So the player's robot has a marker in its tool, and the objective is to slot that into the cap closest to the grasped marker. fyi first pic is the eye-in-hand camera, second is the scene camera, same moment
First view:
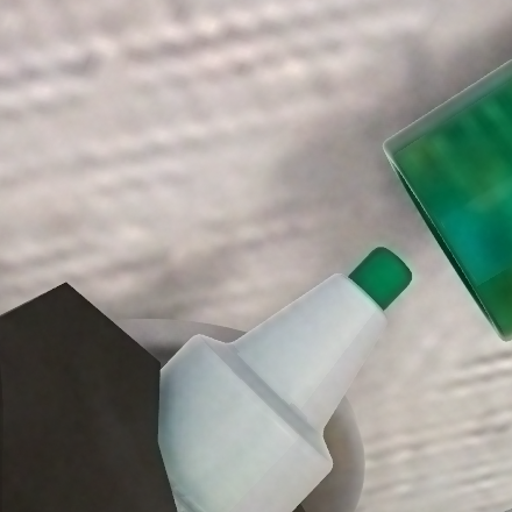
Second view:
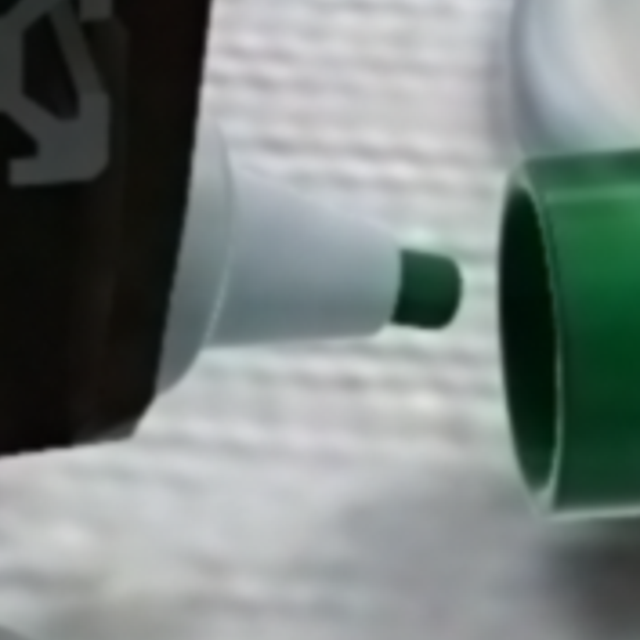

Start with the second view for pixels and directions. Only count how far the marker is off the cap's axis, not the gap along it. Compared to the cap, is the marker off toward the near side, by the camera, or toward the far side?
Toward the far side, 1.1 mm.

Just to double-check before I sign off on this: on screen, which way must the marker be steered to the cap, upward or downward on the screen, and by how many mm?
Downward, 2.3 mm

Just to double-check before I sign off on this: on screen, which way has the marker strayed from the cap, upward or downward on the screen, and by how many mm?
Upward, 2.3 mm

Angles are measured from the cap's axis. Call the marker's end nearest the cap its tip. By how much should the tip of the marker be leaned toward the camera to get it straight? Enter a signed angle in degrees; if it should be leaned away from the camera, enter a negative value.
13°

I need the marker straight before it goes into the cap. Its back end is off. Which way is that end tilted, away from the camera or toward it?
Toward the camera.

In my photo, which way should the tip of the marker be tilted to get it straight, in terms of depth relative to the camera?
Toward the camera

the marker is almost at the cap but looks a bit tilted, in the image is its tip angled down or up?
its tip is angled down.
